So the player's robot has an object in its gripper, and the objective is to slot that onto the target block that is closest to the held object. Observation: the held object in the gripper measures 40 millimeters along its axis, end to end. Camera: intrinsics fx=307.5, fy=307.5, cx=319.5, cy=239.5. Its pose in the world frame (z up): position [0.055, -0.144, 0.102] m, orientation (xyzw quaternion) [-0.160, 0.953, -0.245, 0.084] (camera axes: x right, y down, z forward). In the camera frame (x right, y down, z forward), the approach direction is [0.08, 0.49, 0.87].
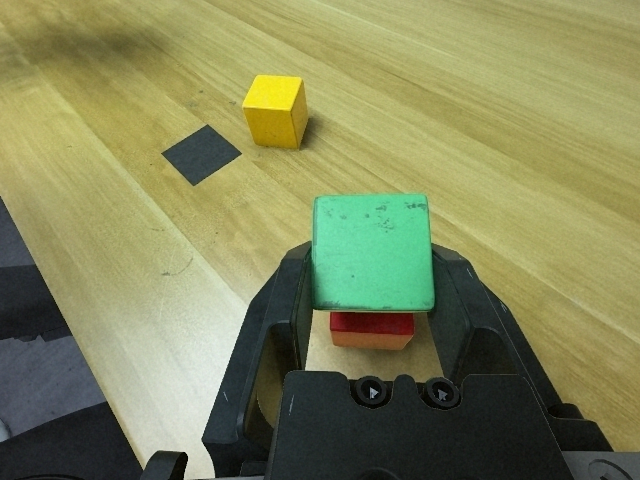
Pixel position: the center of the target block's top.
[371, 291]
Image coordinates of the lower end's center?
[365, 267]
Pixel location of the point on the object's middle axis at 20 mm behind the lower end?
[367, 259]
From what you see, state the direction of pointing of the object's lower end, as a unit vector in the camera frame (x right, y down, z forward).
[0.10, 0.24, 0.97]
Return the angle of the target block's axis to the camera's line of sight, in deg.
20
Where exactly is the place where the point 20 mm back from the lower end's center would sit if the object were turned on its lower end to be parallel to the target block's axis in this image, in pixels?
[367, 247]
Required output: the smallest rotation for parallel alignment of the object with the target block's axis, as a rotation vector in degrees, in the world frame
[15, 4, 0]
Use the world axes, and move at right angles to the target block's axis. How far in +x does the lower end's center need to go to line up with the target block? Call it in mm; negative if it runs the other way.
-5.2
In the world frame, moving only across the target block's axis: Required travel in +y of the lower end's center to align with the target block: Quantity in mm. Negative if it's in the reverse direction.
4.1
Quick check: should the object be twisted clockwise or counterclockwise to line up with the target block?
clockwise
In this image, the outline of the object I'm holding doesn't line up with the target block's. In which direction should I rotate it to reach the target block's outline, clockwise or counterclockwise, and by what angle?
Clockwise, 2°.
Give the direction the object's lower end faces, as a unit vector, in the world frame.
[0.08, -0.26, -0.96]
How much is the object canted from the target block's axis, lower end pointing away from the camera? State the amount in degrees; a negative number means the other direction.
15
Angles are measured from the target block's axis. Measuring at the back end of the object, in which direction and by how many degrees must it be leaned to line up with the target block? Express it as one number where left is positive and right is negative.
+2°
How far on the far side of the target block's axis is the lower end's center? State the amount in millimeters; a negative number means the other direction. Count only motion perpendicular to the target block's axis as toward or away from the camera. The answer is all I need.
4.8
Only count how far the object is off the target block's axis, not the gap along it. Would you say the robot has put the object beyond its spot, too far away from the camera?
Yes
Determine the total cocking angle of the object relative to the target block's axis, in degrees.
16
